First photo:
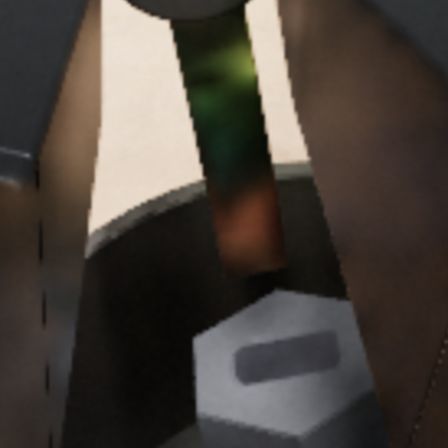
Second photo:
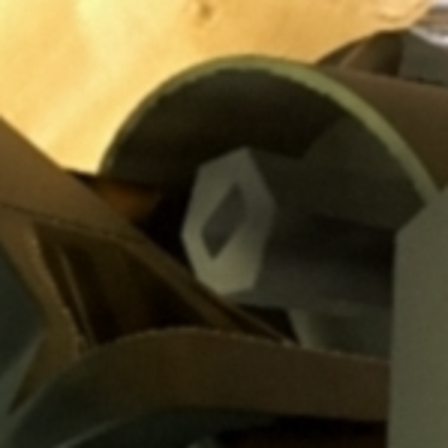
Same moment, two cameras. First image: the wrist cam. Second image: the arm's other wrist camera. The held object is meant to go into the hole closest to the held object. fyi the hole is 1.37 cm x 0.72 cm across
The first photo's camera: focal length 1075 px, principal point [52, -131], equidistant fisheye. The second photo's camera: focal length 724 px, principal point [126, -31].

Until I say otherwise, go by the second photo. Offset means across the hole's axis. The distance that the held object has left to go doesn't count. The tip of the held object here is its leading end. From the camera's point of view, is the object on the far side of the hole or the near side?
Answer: The far side

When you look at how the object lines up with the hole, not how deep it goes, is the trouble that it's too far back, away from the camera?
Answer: Yes

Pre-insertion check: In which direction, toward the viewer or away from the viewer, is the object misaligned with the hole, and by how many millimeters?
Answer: Away from the viewer, 3.1 mm
